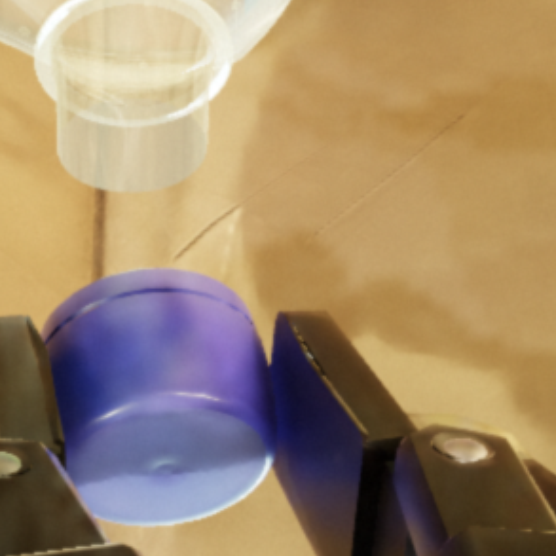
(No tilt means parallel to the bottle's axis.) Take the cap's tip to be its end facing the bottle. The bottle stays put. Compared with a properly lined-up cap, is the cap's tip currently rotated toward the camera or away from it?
The tip is rotated 9° away from the camera.
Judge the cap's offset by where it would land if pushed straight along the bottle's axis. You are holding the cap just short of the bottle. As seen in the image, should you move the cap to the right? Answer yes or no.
No
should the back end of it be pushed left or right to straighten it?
left
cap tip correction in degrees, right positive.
7
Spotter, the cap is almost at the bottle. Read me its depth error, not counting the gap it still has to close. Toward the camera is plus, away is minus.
+4 mm
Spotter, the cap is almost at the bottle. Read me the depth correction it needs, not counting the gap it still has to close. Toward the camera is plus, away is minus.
-4 mm
